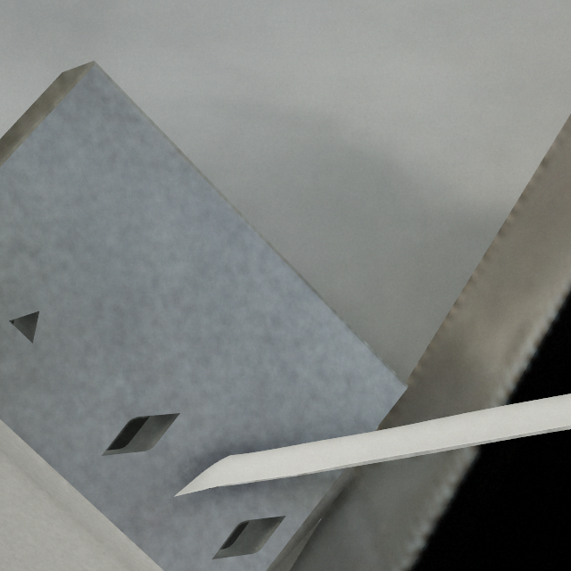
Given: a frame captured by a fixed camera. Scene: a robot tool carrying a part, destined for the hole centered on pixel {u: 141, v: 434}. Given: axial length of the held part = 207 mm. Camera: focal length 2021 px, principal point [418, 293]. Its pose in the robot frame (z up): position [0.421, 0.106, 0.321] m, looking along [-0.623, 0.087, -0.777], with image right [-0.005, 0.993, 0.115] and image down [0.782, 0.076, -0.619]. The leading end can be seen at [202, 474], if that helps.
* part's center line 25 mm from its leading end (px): [300, 457]
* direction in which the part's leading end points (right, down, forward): [-0.66, 0.16, 0.73]
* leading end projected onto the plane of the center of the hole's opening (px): [184, 472]

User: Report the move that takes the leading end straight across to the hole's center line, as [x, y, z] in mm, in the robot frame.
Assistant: [-2.8, -7.1, 5.9]

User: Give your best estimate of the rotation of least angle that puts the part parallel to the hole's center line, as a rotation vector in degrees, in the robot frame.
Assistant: [7, 8, -9]

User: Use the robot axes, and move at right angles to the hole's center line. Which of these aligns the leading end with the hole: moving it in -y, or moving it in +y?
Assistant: -y

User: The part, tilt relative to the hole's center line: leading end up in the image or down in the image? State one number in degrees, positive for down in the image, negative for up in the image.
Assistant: +8.8

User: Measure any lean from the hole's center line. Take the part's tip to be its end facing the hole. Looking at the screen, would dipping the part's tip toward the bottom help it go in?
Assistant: No

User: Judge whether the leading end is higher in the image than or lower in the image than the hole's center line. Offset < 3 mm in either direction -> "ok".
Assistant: lower

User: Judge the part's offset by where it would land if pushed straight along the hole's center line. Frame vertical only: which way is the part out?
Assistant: Toward the bottom

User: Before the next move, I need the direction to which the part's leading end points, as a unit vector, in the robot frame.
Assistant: [-0.32, -0.58, -0.75]

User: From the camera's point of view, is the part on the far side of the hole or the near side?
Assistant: The far side

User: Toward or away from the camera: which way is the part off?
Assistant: Away from the camera

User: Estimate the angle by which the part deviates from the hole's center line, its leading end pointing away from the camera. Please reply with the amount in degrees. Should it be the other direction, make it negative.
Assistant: -10.7
